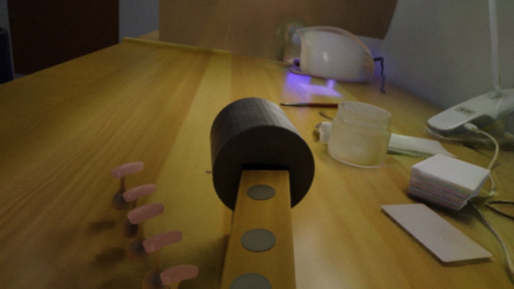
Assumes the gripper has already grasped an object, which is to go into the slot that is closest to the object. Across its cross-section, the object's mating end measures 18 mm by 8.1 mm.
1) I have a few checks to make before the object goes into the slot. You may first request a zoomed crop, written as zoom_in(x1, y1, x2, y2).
zoom_in(170, 79, 380, 289)
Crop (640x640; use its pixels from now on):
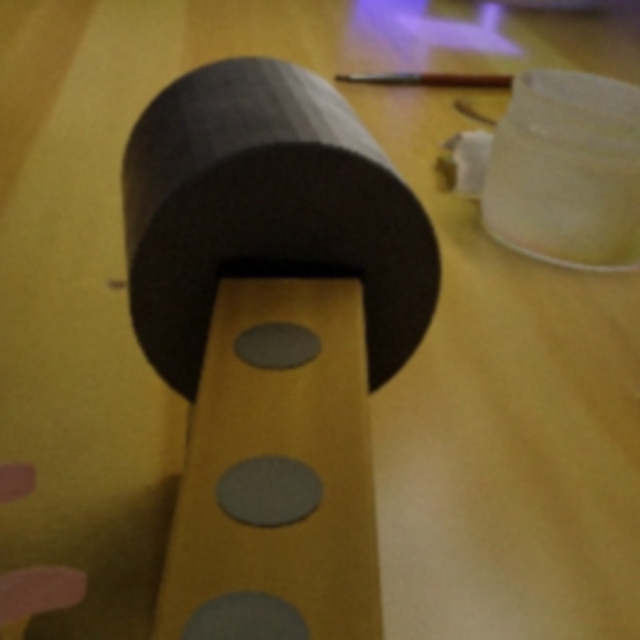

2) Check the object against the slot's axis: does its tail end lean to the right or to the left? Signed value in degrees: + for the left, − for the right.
11

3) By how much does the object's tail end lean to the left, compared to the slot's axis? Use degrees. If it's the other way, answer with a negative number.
11

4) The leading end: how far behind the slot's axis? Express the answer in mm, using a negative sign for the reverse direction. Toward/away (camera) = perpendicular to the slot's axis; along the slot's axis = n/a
0.2

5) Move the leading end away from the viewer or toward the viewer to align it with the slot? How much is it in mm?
0.2 mm toward

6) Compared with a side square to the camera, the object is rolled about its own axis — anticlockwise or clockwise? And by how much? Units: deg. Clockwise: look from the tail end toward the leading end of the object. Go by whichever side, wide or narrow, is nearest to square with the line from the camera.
4° anticlockwise

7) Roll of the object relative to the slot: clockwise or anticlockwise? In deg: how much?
9° anticlockwise

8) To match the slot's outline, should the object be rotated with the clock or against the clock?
with
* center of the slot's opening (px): (288, 292)
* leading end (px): (290, 302)
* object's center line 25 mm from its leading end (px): (283, 417)
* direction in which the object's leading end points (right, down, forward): [0.05, -0.40, 0.91]
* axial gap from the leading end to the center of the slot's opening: 2.3 mm
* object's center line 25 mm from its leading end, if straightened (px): (329, 411)
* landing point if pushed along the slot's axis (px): (287, 294)
